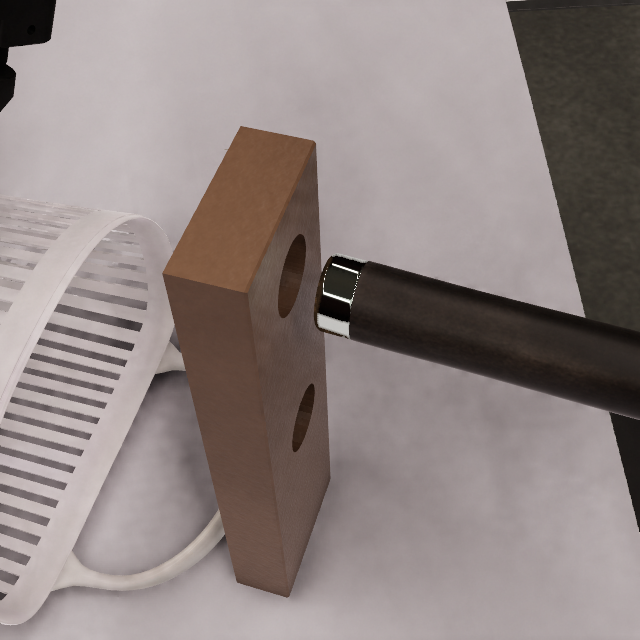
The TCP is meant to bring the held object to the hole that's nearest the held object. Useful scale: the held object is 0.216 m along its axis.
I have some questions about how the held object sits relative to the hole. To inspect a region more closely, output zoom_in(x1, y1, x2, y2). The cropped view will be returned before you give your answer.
zoom_in(250, 40, 640, 430)
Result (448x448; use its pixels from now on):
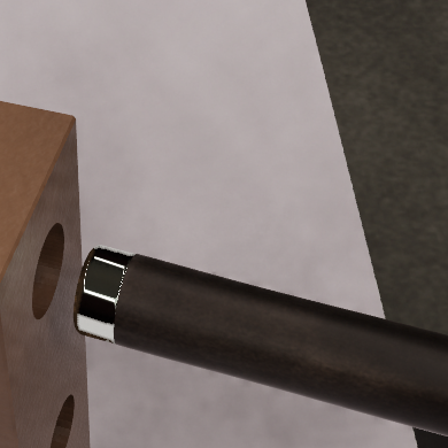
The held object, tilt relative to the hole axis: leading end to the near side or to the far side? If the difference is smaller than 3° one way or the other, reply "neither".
neither
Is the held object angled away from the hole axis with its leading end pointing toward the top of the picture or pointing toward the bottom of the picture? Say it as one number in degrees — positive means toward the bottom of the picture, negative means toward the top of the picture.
-1
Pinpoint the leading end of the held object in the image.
(84, 288)
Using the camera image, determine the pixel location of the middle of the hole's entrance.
(48, 271)
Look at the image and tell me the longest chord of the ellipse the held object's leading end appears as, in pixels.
91 px
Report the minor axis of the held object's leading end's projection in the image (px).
18 px
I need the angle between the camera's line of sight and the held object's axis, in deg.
78°
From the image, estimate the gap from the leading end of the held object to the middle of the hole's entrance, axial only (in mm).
8.0 mm
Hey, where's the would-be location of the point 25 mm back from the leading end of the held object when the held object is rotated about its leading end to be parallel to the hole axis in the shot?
(203, 315)
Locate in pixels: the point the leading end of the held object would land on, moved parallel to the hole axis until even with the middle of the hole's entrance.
(47, 279)
